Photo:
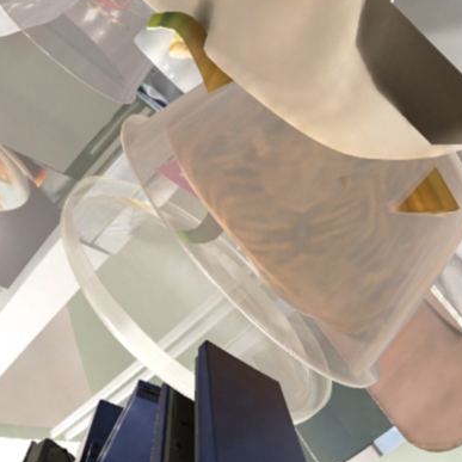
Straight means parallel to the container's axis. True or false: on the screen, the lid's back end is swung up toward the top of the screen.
False

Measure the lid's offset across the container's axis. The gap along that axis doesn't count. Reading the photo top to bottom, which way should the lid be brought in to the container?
Toward the bottom

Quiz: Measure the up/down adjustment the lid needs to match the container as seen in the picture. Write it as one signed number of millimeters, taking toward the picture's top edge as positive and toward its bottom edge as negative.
-1.2 mm

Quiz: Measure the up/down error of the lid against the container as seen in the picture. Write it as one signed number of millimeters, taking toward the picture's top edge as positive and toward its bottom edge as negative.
+1.2 mm

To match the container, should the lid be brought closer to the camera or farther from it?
Closer

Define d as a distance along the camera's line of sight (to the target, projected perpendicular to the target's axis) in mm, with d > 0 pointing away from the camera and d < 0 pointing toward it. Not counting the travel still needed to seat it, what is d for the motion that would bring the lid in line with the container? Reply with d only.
-11.0
